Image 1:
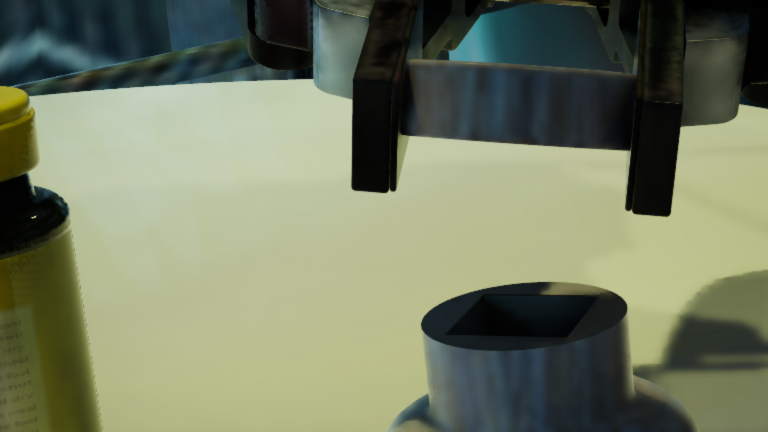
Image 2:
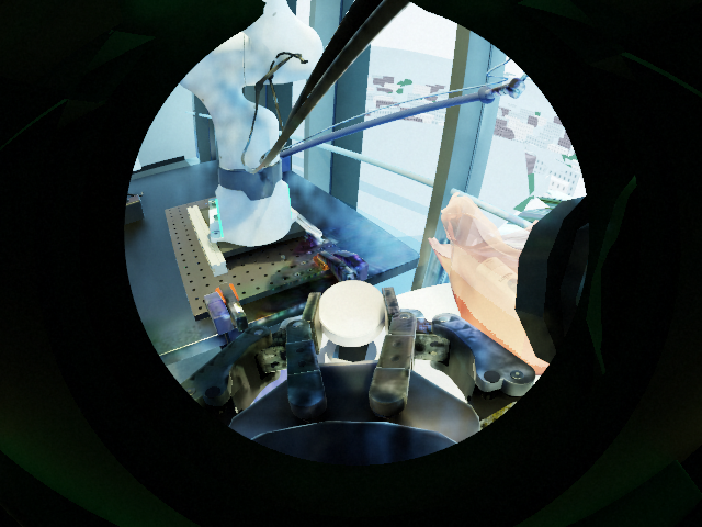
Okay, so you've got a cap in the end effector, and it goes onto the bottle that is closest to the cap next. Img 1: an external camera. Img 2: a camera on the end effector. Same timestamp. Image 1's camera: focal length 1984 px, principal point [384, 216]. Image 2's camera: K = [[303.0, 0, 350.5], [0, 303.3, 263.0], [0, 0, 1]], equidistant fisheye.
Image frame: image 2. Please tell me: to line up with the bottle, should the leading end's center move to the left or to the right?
right
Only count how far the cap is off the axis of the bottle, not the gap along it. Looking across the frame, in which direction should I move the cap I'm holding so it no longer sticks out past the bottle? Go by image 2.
To the right.
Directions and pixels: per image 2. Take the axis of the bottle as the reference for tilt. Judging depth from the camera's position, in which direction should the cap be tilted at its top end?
Away from the camera's position
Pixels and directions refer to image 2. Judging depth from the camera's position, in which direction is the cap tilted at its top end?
Toward the camera's position
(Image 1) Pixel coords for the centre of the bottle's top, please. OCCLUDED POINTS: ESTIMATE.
[523, 314]
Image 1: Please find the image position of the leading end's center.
[517, 142]
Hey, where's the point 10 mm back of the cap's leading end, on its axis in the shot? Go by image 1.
[521, 81]
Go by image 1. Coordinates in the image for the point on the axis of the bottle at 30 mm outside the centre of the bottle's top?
[507, 142]
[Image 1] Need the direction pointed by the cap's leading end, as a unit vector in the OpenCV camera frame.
[-0.07, 1.00, 0.05]
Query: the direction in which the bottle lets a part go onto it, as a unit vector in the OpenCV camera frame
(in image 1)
[0.11, 0.96, 0.27]
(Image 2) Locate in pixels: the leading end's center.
[352, 317]
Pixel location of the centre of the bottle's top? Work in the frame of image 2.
[351, 349]
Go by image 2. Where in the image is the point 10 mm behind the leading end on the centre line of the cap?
[351, 308]
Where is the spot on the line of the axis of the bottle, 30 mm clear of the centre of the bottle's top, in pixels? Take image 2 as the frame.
[355, 317]
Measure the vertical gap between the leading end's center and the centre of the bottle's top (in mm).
29.8 mm
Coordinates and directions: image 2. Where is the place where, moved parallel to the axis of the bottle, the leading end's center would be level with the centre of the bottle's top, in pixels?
[348, 349]
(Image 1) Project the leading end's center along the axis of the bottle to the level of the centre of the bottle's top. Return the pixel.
[533, 314]
